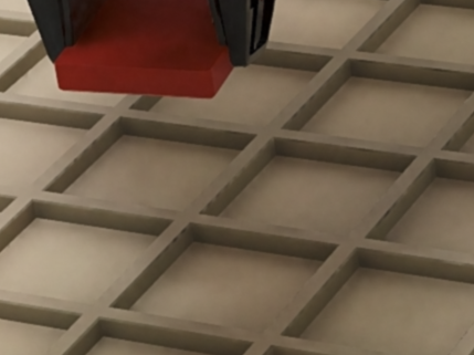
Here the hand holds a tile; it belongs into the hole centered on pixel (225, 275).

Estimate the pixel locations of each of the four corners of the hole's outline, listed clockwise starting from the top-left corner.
(190, 222), (338, 245), (262, 332), (109, 306)
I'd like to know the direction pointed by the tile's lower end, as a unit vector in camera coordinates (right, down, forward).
[0.11, 0.83, 0.54]
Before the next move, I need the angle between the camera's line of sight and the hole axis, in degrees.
60 degrees
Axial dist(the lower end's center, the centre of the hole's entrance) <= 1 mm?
no
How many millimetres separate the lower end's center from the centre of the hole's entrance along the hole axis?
33.7 mm
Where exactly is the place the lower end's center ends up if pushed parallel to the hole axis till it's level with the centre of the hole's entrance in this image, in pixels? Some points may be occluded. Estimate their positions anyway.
(193, 246)
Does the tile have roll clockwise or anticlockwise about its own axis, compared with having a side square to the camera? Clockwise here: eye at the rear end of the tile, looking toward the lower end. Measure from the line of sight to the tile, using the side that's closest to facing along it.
clockwise
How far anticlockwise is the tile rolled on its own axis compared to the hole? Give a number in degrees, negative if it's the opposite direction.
8
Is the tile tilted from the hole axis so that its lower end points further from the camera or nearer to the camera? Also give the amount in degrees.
further, 1 degree
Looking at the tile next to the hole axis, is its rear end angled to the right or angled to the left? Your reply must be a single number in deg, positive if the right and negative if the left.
0
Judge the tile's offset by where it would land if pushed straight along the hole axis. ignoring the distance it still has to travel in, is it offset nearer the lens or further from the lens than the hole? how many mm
further from the lens, 10.6 mm
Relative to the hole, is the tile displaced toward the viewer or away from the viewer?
Away from the viewer
